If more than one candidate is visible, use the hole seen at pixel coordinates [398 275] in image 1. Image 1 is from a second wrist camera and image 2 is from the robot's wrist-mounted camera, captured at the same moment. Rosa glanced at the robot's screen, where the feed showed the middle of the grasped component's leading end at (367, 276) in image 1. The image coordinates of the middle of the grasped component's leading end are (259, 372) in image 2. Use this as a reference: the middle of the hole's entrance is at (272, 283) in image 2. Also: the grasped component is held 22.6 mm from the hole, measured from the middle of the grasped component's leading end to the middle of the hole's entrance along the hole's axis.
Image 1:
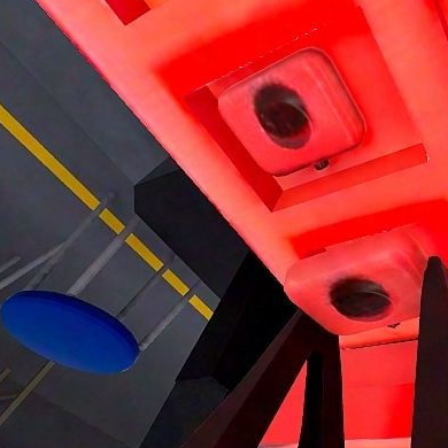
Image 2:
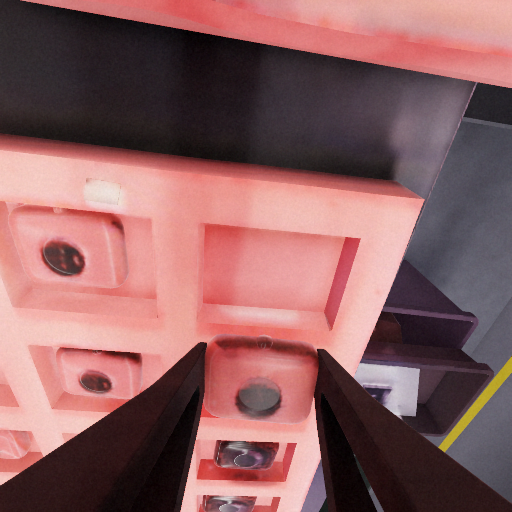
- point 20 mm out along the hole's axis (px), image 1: (394, 320)
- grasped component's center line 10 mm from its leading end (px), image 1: (366, 306)
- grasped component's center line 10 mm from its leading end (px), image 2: (259, 393)
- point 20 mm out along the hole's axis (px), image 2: (276, 315)
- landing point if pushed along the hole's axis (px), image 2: (258, 330)
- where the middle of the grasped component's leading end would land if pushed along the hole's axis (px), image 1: (376, 226)
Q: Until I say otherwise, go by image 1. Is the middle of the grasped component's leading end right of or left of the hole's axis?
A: left
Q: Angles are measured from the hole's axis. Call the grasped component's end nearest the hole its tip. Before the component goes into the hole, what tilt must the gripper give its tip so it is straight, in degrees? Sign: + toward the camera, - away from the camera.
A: -5°
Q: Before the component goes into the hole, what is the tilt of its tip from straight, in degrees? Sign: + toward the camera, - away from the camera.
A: +5°
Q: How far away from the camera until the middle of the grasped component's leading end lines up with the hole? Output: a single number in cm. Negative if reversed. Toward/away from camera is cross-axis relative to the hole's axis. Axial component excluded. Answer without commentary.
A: +2.4
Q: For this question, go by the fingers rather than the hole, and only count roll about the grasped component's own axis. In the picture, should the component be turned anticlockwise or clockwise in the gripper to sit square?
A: anticlockwise
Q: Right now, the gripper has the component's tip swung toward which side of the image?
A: Left
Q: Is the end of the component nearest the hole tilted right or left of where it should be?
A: left
